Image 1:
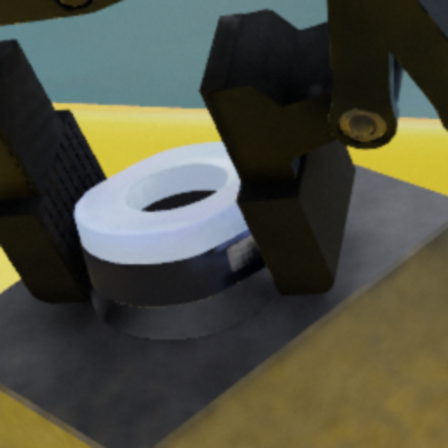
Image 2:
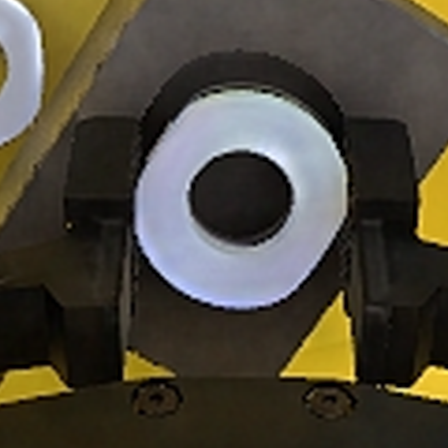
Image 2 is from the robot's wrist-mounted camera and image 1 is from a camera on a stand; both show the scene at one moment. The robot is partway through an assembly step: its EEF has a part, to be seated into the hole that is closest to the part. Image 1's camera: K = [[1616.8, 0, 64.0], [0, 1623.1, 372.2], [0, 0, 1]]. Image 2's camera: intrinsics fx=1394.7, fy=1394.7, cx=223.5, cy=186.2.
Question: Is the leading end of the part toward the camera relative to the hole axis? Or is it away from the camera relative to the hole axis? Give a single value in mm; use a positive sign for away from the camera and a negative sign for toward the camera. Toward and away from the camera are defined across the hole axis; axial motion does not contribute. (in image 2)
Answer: +2
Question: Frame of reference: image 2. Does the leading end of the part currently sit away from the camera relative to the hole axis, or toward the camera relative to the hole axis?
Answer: away
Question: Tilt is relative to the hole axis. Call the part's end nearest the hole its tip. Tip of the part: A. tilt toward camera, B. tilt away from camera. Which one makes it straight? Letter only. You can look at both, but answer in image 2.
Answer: A
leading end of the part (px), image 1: (192, 255)
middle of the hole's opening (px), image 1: (201, 267)
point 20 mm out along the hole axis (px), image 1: (164, 139)
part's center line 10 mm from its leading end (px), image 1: (175, 186)
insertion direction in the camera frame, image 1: [0.28, 0.76, 0.58]
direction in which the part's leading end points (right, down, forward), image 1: [0.26, 0.85, 0.47]
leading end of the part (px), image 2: (240, 186)
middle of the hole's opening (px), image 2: (237, 162)
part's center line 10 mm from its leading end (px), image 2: (241, 204)
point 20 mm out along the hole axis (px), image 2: (243, 218)
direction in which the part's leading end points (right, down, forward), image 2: [0.00, -0.22, 0.98]
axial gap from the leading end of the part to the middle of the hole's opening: 4 mm
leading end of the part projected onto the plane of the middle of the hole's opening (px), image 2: (239, 177)
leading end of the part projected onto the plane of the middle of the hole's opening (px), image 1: (198, 276)
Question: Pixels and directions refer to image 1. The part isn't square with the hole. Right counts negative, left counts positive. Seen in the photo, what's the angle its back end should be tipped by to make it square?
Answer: 2°
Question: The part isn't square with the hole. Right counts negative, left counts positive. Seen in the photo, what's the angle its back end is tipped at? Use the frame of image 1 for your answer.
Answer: -2°
